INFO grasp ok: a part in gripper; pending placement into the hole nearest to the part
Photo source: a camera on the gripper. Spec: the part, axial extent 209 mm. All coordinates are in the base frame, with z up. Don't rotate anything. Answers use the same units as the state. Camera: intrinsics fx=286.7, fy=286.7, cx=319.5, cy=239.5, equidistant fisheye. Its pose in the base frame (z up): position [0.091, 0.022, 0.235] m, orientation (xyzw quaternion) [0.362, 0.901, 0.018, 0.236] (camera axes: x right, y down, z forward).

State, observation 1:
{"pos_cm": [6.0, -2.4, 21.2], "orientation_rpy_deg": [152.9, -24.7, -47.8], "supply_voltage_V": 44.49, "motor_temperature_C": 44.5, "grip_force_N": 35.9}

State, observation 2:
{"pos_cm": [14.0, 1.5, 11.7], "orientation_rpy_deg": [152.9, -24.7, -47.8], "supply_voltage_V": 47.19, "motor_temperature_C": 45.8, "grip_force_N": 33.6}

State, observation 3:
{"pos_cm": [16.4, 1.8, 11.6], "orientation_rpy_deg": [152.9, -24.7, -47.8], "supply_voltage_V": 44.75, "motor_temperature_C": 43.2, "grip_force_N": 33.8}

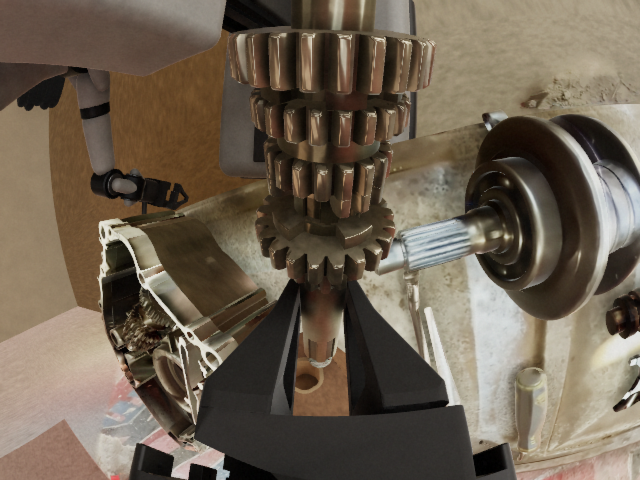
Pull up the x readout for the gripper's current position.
16.4
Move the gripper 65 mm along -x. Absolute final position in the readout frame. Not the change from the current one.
[9.9, 1.8, 11.6]
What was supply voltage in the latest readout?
44.75 V
